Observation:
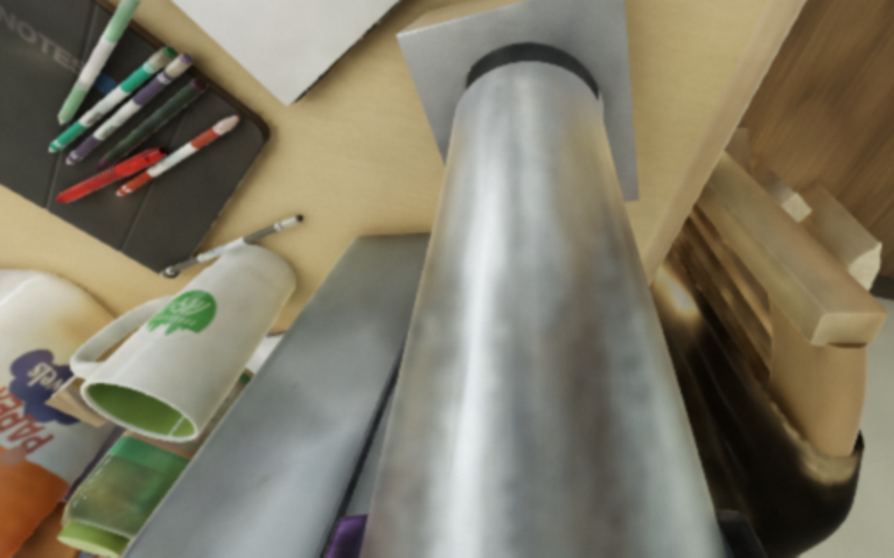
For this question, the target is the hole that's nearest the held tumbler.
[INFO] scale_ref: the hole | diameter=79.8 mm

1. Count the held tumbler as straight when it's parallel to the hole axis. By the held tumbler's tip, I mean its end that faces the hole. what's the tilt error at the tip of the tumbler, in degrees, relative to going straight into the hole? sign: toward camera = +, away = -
+10°
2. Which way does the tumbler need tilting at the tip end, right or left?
Right
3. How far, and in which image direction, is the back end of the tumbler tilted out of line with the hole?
7° to the right
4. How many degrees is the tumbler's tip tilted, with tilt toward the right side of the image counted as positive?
-7°
